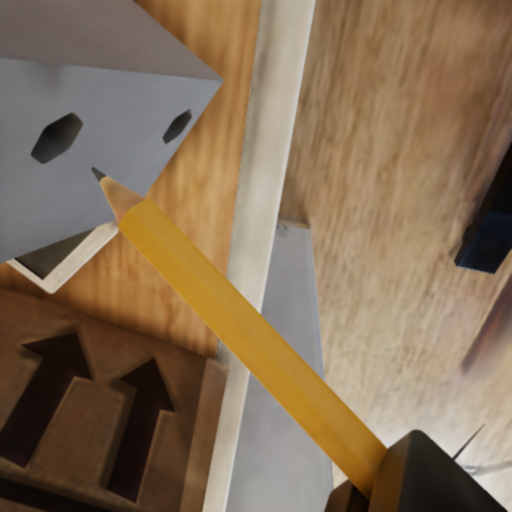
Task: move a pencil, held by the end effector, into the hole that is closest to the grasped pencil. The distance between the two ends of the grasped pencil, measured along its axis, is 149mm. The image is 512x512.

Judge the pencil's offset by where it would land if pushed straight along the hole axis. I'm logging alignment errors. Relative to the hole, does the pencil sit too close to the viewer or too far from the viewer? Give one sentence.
It sits too close to the viewer.

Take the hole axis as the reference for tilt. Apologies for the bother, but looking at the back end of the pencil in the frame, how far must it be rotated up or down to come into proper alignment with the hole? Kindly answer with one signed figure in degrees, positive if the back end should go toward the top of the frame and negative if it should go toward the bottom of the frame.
+5.0°

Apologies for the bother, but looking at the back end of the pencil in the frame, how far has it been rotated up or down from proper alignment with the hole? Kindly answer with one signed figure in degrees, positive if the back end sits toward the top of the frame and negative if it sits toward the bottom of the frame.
-5.0°

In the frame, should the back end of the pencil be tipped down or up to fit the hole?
up

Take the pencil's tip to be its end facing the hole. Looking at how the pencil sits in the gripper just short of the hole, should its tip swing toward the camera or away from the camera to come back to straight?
Its tip should swing 6.8° toward the camera.
